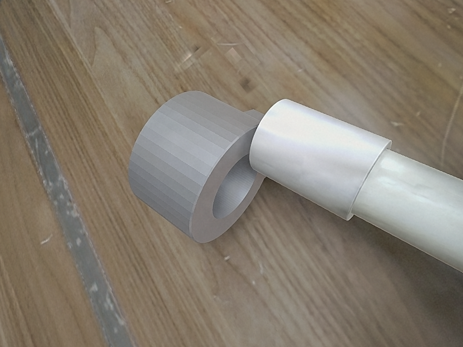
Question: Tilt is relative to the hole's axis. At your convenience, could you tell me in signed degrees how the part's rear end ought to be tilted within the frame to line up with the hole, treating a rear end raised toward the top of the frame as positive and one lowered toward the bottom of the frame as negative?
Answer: -2°
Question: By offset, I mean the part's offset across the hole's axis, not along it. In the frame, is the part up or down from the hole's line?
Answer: It's up from the line in the frame.
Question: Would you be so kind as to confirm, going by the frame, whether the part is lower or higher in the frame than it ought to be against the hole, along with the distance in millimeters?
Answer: Higher, 27.4 mm
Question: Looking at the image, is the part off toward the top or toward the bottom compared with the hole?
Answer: It's off toward the top of the image.
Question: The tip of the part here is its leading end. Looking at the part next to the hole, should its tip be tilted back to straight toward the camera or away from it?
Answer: Its tip should be tilted back toward the camera.
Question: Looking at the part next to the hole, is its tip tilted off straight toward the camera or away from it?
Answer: Its tip is tilted off away from the camera.
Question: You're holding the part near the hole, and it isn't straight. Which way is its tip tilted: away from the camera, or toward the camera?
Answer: away
